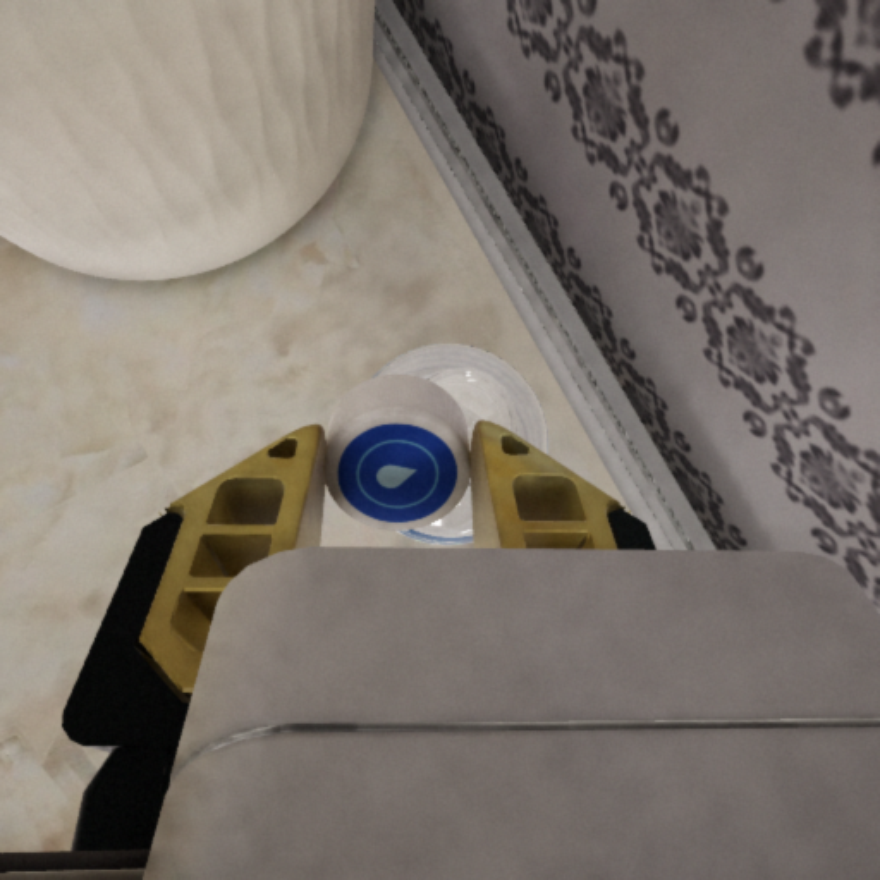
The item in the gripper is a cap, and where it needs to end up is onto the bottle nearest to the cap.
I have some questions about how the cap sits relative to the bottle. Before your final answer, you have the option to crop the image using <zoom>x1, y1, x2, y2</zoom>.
<zoom>160, 230, 550, 620</zoom>
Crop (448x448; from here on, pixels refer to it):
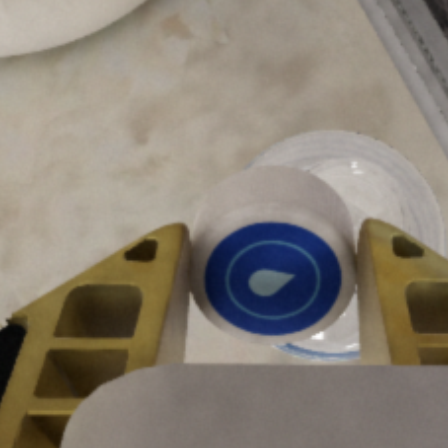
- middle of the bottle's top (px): (348, 219)
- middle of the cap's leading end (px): (273, 237)
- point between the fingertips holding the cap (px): (274, 230)
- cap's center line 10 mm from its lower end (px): (273, 265)
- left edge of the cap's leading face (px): (192, 236)
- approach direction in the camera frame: [-0.06, 0.11, 0.99]
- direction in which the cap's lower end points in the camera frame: [-0.05, -0.52, 0.86]
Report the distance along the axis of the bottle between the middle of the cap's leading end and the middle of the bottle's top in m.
Unclear when looking along the axis: about 0.001 to 0.019 m. A side view would help.
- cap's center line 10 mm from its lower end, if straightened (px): (273, 230)
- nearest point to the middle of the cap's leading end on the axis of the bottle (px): (353, 211)
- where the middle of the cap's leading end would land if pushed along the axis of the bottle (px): (273, 243)
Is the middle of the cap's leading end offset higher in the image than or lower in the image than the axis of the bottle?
lower
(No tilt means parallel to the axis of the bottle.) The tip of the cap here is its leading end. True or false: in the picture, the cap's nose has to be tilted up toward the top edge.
False
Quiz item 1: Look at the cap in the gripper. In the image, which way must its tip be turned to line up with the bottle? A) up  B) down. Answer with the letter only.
B
